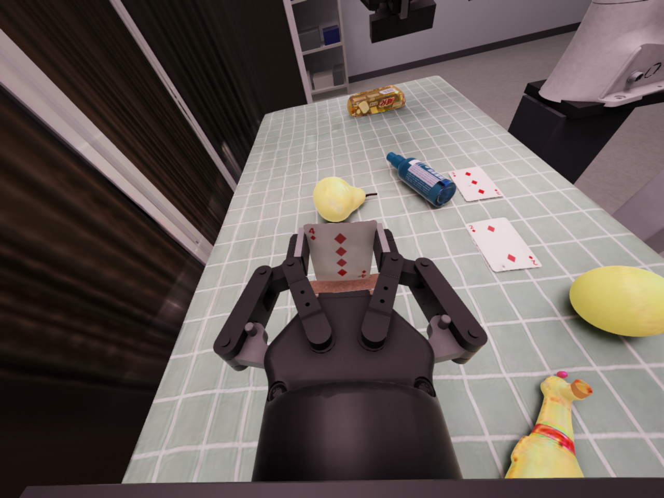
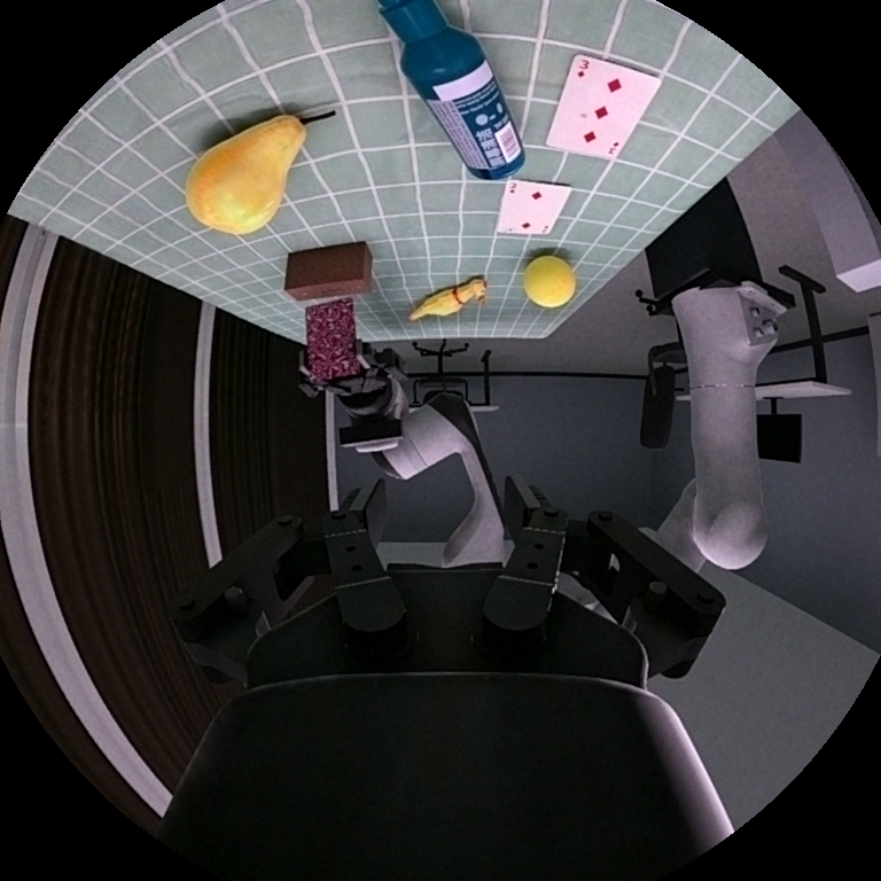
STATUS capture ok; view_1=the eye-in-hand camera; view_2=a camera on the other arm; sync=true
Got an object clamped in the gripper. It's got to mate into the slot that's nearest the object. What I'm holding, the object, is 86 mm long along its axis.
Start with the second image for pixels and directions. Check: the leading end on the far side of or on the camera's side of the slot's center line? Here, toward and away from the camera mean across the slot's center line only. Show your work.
The second image: leading end at (328, 301), slot at (331, 291)
The first image: leading end at (343, 280), slot at (345, 292)
Let g be the gap along the axis, d the offset away from the second image's camera, and s the offset to the right in the second image
s ≈ -2.3 mm
In the second image it looks 11.7 mm out along the axis: 0.92 g + 0.39 d = 11.7
In the first image it looks 13.5 mm out along the axis: 0.47 g - 0.75 d - 0.47 s = 13.5
Solving: g = 15.6 mm, d = -6.8 mm
So: camera's side
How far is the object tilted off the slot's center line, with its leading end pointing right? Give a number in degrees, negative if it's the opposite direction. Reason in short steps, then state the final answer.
Leading end at (328, 301)
50 mm back along its center line: (331, 344)
If it were straight, that would be at (326, 344)
The difference has a component of 5.2 px right
At about 0.93 px/mm, that's 5.2 / 0.93 = 5.6 mm
Its tail end leans asin(5.6 / 50) = 6° that way, so its leading end points left
So: -6
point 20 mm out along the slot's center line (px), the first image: (342, 284)
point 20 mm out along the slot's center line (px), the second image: (330, 307)
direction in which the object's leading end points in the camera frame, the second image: [-0.14, -0.99, -0.05]
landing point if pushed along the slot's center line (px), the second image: (329, 288)
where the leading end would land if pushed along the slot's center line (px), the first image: (345, 287)
